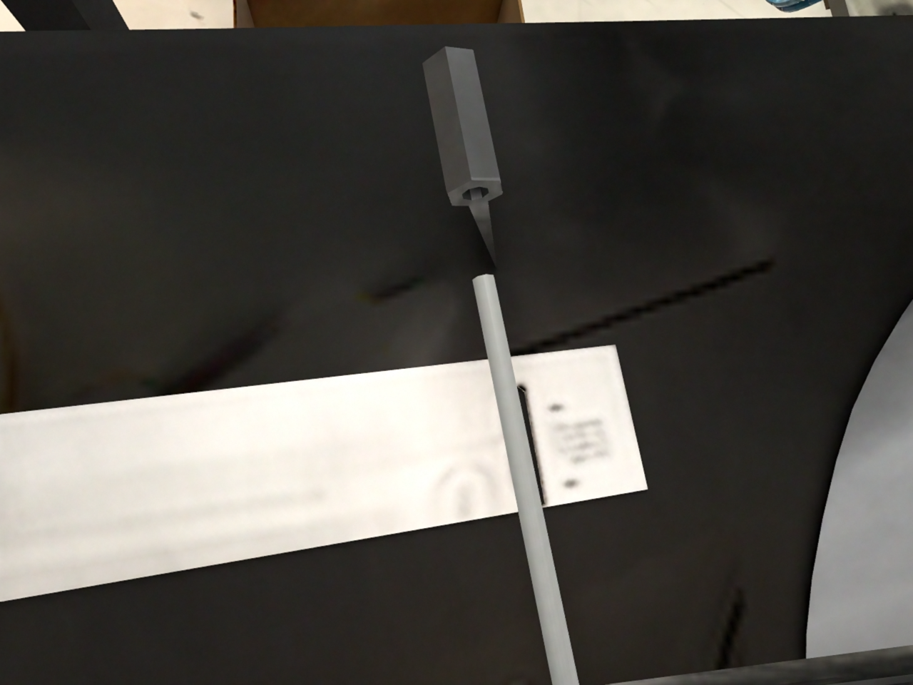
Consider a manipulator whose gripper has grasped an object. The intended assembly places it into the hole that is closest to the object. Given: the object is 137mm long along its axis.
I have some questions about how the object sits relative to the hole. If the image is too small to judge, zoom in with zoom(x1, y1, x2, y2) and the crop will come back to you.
zoom(290, 70, 630, 410)
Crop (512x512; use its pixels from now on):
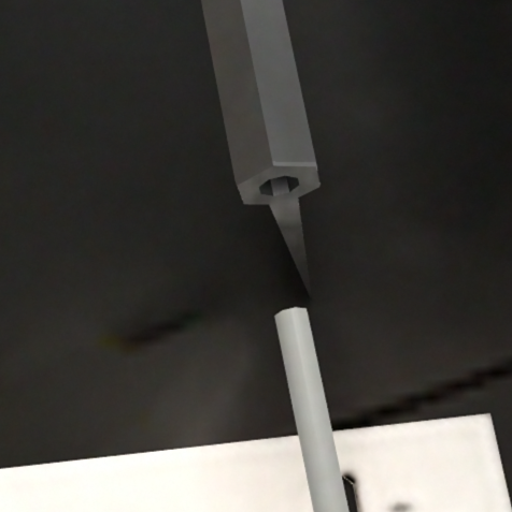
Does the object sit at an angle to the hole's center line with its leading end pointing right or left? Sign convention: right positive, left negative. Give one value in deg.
0
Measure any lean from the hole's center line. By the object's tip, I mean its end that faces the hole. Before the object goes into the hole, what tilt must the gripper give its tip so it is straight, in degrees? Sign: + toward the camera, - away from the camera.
+4°
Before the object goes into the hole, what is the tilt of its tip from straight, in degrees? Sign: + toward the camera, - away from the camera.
-4°
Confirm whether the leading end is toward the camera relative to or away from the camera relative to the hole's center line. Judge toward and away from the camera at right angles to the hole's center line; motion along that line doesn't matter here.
Toward
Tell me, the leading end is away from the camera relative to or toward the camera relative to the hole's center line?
Toward
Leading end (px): [291, 314]
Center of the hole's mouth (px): [279, 186]
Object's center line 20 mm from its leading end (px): [320, 458]
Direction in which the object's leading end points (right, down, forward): [-0.17, -0.95, 0.27]
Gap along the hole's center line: 2.28 cm
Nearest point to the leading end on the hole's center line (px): [308, 330]
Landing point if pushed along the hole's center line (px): [260, 159]
